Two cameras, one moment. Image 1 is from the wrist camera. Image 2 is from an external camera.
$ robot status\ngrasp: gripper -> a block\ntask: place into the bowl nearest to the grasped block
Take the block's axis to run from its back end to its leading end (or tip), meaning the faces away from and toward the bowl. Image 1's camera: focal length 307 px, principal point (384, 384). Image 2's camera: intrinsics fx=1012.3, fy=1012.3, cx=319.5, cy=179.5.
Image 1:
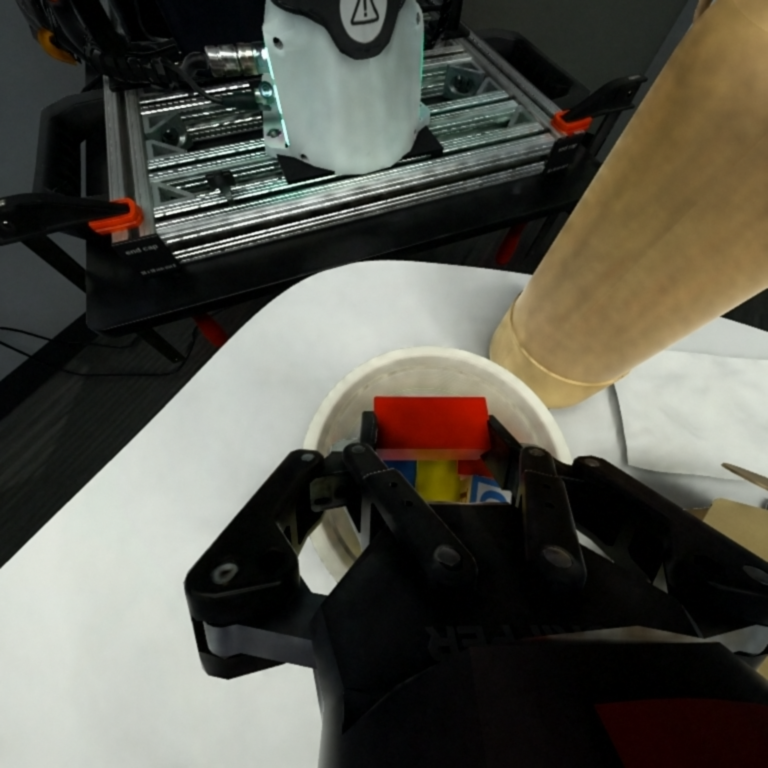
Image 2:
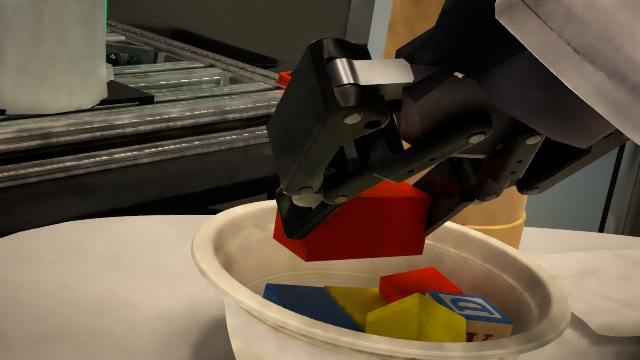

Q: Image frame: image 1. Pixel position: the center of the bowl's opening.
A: (438, 463)
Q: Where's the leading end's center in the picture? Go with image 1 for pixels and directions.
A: (424, 436)
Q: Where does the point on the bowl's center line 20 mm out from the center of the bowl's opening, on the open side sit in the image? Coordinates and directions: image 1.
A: (445, 456)
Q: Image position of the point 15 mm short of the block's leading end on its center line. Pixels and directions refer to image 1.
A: (428, 428)
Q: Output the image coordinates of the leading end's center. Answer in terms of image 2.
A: (348, 247)
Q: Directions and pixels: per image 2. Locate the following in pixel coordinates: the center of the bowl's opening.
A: (382, 262)
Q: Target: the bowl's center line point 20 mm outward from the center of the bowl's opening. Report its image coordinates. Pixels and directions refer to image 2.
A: (390, 217)
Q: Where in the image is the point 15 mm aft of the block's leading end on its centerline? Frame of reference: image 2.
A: (354, 213)
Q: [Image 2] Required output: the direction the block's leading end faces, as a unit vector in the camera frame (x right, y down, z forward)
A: [-0.15, 0.95, 0.25]
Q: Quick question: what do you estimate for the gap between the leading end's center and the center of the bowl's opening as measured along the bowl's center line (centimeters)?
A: 0.10 cm
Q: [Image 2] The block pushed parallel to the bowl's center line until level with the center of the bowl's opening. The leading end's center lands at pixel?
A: (347, 249)
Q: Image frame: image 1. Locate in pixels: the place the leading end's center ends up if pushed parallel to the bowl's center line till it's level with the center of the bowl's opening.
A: (423, 436)
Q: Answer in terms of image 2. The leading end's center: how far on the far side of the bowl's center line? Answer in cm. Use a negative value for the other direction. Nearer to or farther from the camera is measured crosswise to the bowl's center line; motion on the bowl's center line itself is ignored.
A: 0.81
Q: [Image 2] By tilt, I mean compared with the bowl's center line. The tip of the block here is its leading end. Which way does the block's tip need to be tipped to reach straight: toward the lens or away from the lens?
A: Away from the lens, by 2°.
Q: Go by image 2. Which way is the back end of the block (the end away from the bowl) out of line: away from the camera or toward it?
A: Away from the camera
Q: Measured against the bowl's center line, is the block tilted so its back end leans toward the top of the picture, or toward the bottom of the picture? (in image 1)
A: Up
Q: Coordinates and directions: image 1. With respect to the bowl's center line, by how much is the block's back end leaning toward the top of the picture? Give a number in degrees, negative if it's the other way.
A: 2
